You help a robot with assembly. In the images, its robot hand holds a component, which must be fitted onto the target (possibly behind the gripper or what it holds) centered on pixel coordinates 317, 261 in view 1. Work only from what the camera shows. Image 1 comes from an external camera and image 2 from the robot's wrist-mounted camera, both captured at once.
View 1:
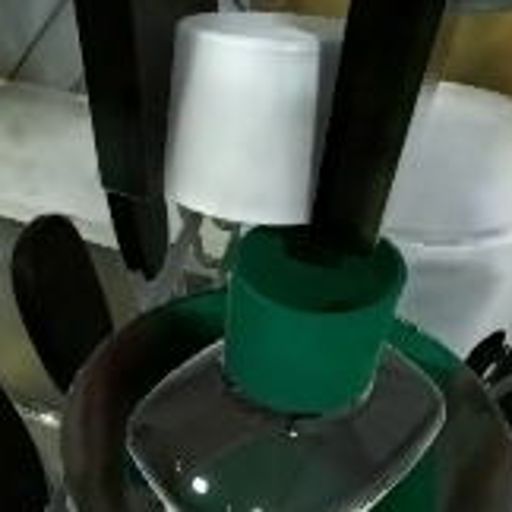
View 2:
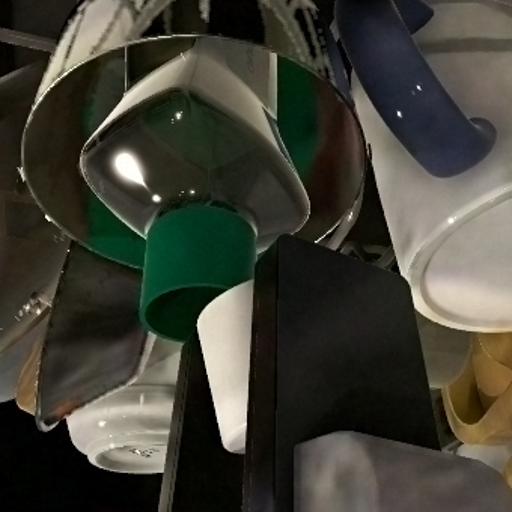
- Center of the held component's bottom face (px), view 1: (254, 190)
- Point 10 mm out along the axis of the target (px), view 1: (334, 184)
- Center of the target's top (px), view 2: (200, 316)
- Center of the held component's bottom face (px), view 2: (270, 308)
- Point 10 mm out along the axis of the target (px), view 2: (199, 374)
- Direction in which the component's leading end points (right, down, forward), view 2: [-0.26, -0.78, 0.57]
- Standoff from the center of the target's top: 2.7 mm
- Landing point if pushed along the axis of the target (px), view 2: (269, 292)
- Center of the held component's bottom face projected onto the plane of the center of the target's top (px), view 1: (252, 209)

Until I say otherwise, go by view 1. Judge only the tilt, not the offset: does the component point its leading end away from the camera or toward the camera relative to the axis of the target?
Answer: Toward

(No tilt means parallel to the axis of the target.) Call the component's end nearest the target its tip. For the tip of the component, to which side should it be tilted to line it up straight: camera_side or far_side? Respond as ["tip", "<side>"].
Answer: ["tip", "far_side"]

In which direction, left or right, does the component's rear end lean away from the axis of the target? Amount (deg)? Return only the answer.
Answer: 2.1° right

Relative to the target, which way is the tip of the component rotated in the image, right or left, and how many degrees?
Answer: Left, 2.1 degrees

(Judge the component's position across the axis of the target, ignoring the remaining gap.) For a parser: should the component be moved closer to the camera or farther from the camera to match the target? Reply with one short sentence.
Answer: It should be moved closer to the camera.

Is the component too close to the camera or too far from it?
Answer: Too far

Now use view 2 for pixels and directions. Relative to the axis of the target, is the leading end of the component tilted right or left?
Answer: Left

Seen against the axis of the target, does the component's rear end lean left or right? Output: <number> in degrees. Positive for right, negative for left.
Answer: 11.9

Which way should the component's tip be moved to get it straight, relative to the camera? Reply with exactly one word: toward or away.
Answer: away

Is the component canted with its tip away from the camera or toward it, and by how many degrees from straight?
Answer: Tip toward the camera, 4.6°

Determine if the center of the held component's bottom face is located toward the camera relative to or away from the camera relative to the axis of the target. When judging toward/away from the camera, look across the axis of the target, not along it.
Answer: Toward

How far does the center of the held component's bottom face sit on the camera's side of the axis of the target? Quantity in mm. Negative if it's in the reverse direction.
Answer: 6.7
